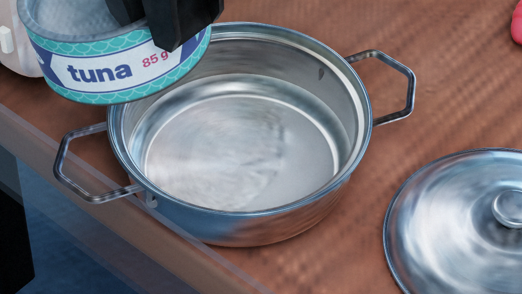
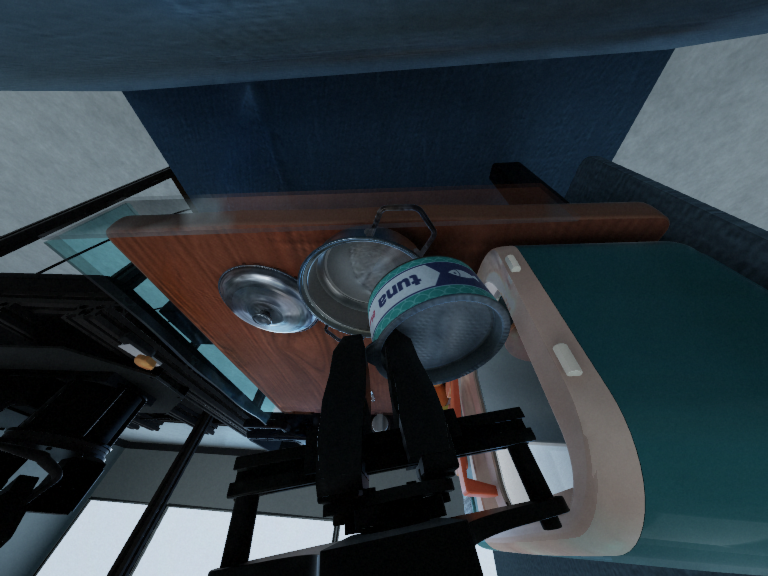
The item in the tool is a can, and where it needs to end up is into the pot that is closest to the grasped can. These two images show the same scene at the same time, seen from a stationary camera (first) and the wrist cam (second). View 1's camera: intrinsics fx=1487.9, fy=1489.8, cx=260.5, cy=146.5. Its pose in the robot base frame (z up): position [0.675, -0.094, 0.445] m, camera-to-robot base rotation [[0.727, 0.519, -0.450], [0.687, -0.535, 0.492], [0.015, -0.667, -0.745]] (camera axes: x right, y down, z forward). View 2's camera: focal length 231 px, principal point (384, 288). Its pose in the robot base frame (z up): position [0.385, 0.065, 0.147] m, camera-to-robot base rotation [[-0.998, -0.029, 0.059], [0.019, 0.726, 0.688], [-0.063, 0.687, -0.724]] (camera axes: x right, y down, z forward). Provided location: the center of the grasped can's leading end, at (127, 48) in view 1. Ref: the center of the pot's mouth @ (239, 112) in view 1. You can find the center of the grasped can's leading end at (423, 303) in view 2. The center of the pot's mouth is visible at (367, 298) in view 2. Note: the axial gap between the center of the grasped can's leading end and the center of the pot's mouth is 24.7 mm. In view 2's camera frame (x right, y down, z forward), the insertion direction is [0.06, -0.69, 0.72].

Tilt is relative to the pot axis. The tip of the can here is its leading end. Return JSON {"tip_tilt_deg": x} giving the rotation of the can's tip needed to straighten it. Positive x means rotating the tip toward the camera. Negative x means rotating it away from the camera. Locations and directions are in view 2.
{"tip_tilt_deg": 6}

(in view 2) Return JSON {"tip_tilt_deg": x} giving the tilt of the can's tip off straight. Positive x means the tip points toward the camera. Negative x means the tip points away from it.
{"tip_tilt_deg": -6}

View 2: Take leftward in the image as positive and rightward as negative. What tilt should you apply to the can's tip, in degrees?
-13°

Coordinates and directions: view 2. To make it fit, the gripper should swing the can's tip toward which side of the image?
Right

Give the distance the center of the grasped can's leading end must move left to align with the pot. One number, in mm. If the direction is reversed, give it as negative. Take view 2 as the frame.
+35.7

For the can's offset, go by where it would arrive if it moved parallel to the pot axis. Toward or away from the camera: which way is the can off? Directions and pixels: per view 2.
Toward the camera

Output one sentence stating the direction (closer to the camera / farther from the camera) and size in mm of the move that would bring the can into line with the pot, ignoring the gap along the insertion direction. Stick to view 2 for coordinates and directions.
Move it 23.5 mm farther from the camera.
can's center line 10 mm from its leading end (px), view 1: (120, 28)
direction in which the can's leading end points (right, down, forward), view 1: [0.21, 0.72, 0.67]
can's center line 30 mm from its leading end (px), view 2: (441, 345)
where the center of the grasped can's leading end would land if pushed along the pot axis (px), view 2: (420, 275)
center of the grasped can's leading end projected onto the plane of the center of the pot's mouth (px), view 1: (130, 95)

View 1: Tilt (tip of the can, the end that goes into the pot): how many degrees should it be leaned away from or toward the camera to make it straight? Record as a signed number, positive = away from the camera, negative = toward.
6°

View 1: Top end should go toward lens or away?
toward

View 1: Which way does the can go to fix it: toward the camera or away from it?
Toward the camera, 11.1 mm.

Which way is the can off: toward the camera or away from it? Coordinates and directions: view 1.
Away from the camera, 11.1 mm.
